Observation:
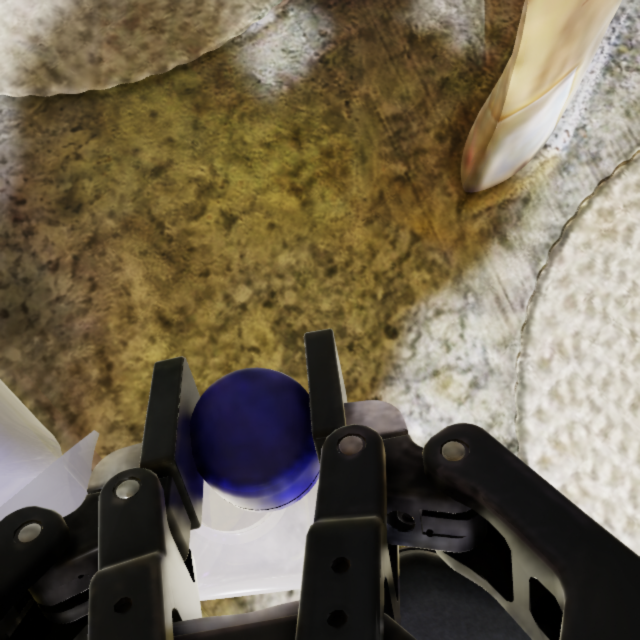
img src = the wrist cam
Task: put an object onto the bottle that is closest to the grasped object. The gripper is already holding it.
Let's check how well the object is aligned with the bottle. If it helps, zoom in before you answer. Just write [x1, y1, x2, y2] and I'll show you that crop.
[50, 260, 390, 600]
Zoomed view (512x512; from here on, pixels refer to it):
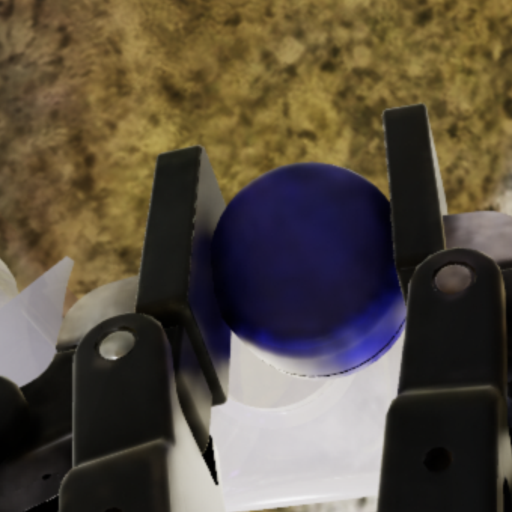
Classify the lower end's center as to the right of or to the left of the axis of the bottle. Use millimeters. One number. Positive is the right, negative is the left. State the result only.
9.0
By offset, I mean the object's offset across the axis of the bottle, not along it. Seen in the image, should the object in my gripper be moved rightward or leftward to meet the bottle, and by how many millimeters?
Leftward, 9.0 mm
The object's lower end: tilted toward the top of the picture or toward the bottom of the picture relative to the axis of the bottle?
down
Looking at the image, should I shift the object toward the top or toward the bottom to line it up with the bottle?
Shift it toward the bottom of the image.
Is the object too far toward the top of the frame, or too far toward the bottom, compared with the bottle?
Too far toward the top
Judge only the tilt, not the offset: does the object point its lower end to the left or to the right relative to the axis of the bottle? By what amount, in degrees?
right, 9 deg
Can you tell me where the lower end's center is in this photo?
(324, 284)
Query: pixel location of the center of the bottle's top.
(269, 326)
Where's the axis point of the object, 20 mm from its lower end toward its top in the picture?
(300, 252)
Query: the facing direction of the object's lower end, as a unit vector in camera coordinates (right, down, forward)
[0.11, 0.40, 0.91]
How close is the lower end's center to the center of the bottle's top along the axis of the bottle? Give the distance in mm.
Unclear from nearly end-on: probably 1 to 21 mm. A look from the side would settle it.
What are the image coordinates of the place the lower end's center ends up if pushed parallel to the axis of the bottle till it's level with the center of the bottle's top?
(325, 287)
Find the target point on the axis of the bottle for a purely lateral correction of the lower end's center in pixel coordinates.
(267, 324)
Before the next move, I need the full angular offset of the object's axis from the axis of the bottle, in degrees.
12 deg
